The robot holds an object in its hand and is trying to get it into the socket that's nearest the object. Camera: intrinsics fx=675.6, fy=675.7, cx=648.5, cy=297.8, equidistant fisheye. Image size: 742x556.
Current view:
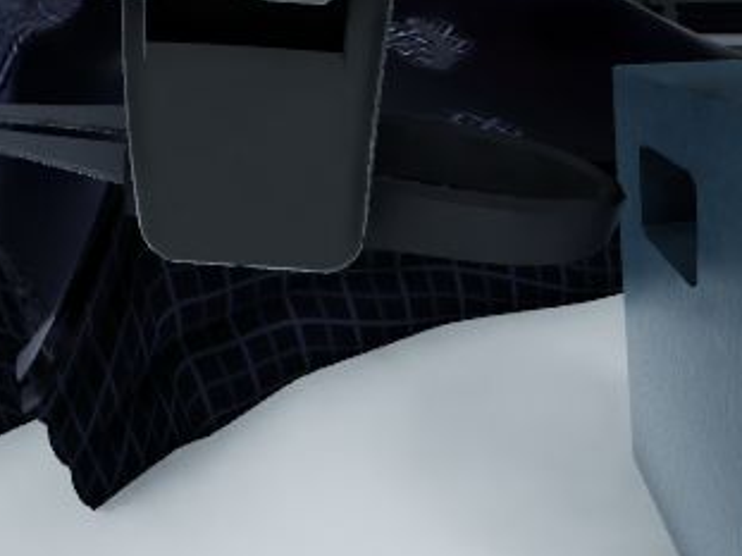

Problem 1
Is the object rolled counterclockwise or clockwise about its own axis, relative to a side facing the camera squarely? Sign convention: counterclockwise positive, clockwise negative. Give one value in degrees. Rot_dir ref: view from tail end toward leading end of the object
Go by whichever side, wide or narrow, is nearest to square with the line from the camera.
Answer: -32

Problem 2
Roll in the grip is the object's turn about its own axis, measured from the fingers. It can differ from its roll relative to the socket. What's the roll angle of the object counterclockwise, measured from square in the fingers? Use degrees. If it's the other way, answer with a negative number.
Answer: -1

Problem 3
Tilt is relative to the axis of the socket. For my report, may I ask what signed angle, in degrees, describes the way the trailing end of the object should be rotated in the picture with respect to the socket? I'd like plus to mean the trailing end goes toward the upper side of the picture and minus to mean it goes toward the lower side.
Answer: -16°

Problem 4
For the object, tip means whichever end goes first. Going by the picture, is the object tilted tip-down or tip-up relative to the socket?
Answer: tip-down

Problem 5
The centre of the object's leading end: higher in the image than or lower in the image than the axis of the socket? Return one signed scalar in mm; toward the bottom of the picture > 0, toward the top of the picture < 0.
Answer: -0.2

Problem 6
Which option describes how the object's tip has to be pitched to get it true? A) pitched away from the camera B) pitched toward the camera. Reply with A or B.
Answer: B

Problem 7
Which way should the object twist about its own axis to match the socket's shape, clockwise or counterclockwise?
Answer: Counterclockwise
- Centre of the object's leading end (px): [614, 214]
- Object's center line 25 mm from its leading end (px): [401, 177]
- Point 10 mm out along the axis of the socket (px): [583, 219]
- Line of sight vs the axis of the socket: 74°

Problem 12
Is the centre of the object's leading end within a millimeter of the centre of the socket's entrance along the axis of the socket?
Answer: No
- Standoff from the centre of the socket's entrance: 6.3 mm
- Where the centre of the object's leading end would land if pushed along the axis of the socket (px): [665, 208]
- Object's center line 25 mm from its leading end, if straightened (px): [401, 243]
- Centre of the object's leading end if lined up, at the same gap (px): [614, 215]
